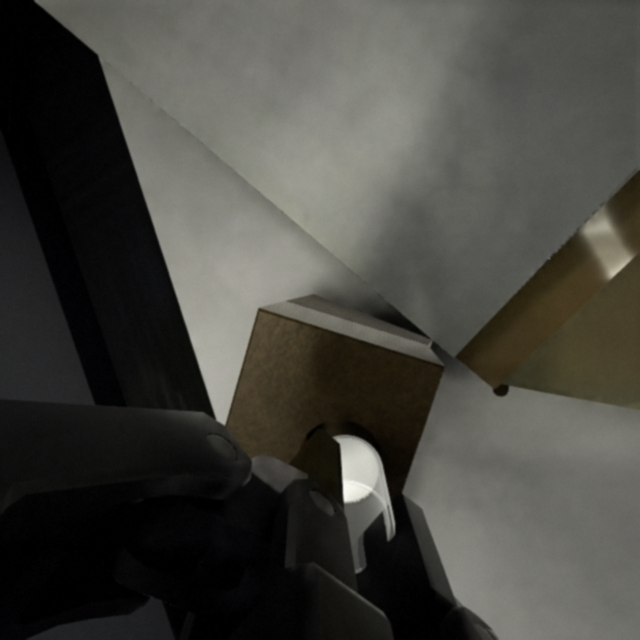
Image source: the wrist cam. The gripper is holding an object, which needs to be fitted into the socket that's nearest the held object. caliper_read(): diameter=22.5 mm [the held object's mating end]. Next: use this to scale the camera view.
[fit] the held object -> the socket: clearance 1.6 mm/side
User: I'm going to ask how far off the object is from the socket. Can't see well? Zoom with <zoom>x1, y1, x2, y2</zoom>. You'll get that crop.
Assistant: <zoom>270, 410, 440, 580</zoom>
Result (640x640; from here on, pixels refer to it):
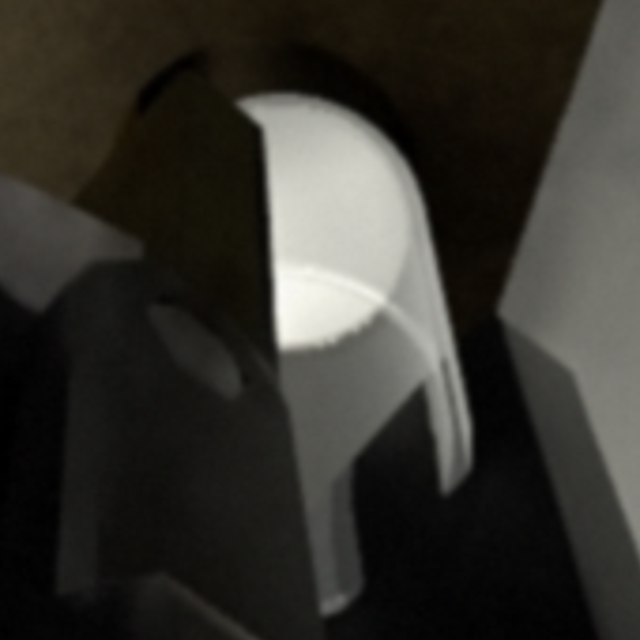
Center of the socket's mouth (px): (264, 193)
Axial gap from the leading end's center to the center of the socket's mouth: 1.7 mm
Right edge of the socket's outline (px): (424, 223)
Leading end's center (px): (284, 224)
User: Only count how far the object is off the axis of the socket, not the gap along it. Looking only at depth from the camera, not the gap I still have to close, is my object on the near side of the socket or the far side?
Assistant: It's on the far side.
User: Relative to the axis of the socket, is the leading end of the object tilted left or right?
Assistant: Left
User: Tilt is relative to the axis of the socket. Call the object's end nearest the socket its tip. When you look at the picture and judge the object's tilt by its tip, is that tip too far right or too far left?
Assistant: The tip is too far left.
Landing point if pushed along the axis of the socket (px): (285, 216)
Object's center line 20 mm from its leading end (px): (283, 352)
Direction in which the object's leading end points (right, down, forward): [0.06, -0.10, 0.99]
